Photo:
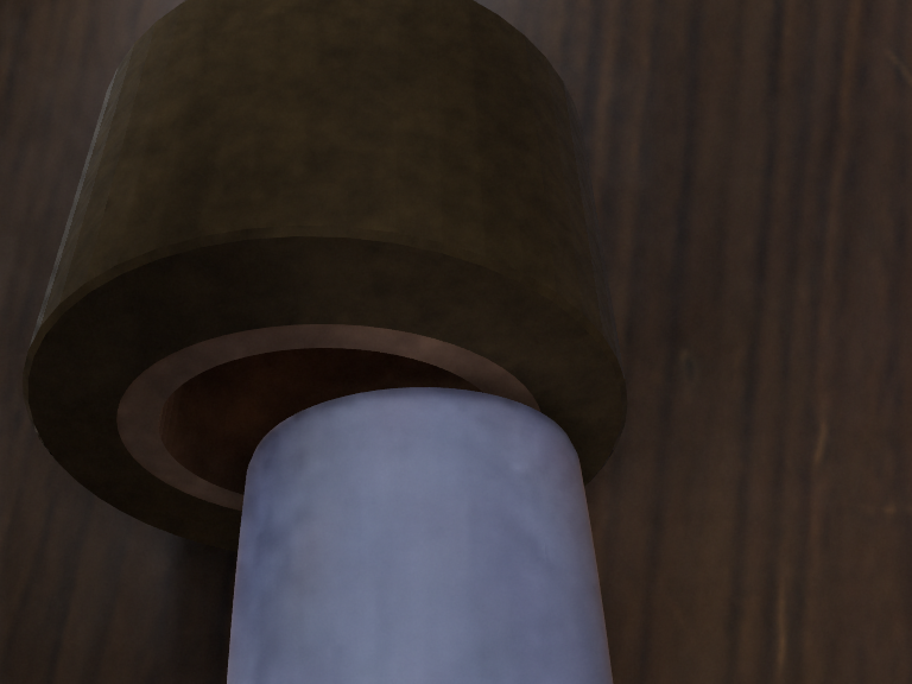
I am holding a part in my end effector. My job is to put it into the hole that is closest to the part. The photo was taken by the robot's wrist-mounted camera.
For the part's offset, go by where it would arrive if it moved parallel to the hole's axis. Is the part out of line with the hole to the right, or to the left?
right

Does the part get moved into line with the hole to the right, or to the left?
left

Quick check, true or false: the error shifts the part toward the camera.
False

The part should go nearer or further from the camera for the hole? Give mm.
Nearer, 3 mm.

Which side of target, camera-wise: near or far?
Far.
